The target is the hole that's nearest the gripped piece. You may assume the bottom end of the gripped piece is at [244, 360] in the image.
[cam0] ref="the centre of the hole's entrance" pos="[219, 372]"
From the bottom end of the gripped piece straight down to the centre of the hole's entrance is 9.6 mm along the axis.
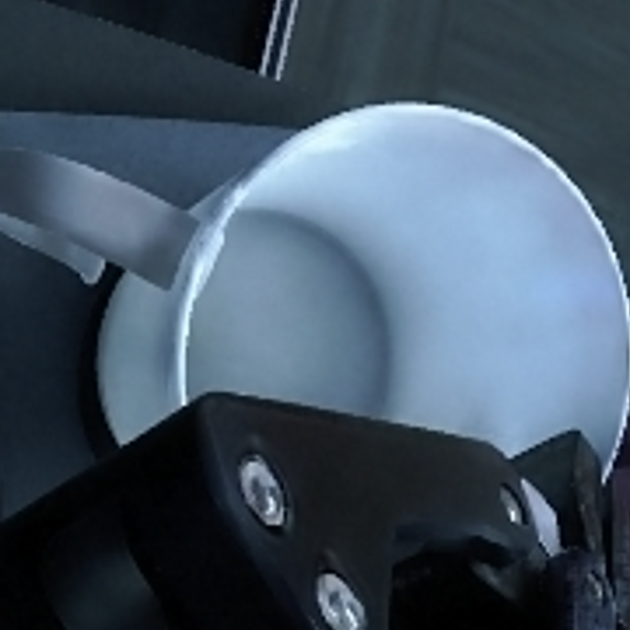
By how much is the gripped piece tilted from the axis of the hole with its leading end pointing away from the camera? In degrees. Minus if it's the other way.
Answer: 11.7

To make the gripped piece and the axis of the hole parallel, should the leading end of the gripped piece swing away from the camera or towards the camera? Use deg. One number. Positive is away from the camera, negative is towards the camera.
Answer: -11.7

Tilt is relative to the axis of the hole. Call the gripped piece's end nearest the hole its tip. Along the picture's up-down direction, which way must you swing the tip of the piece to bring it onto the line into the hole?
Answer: Upward

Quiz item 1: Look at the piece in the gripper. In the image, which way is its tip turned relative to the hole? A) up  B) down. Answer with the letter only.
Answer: B

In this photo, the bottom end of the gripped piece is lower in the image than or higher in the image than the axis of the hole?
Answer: higher

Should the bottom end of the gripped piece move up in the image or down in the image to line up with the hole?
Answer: down

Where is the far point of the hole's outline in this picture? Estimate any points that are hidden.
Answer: [344, 393]

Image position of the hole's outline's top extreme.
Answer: [247, 220]

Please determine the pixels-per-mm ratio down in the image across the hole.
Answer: 4.6

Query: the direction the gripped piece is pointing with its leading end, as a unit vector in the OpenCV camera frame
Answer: [-0.48, -0.10, 0.87]

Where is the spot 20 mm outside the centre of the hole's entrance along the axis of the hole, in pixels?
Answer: [267, 381]

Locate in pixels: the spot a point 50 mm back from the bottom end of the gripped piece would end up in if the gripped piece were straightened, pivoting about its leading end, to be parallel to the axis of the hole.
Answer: [389, 383]

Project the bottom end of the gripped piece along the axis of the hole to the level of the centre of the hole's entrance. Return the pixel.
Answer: [222, 357]
